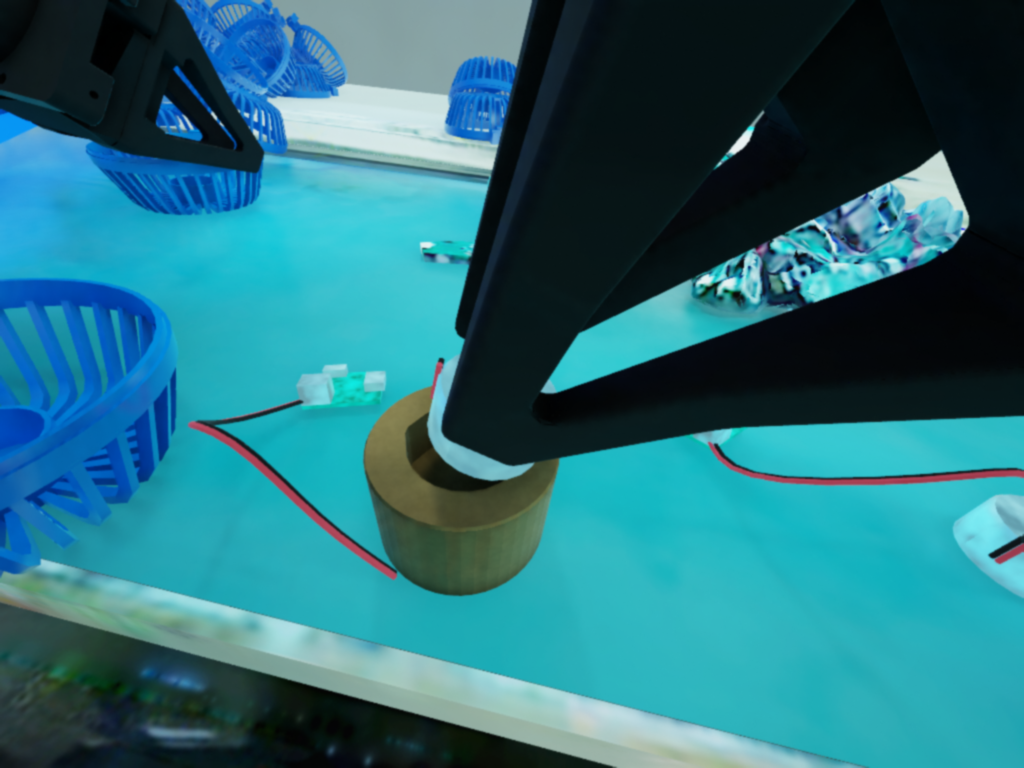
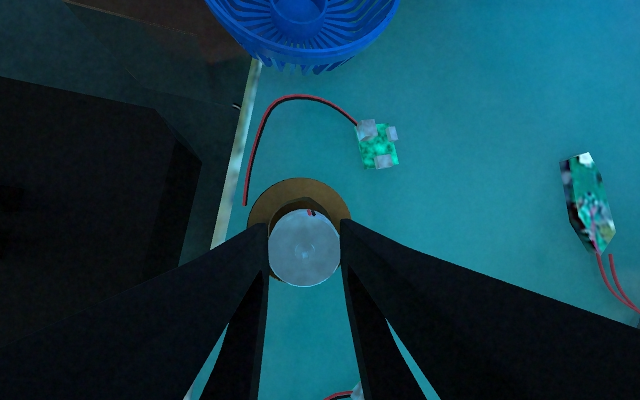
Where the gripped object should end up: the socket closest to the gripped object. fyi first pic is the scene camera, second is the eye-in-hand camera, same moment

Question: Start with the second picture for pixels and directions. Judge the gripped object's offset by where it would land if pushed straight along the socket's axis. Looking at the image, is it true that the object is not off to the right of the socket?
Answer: No

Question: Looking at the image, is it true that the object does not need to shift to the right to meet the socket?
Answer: Yes

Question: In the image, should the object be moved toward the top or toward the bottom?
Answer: Top

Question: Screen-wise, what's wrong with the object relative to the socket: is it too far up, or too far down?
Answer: It's too far down on the screen.

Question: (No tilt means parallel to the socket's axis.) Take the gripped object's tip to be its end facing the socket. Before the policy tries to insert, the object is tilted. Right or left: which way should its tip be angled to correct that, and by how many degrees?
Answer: Left, 4 degrees

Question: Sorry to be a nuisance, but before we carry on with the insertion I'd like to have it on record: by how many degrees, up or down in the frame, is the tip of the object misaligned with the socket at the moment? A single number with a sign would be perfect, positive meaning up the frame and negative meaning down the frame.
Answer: +12°

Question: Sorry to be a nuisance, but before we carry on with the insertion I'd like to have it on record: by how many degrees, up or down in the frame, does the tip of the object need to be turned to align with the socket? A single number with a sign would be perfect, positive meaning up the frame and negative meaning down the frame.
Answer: -12°
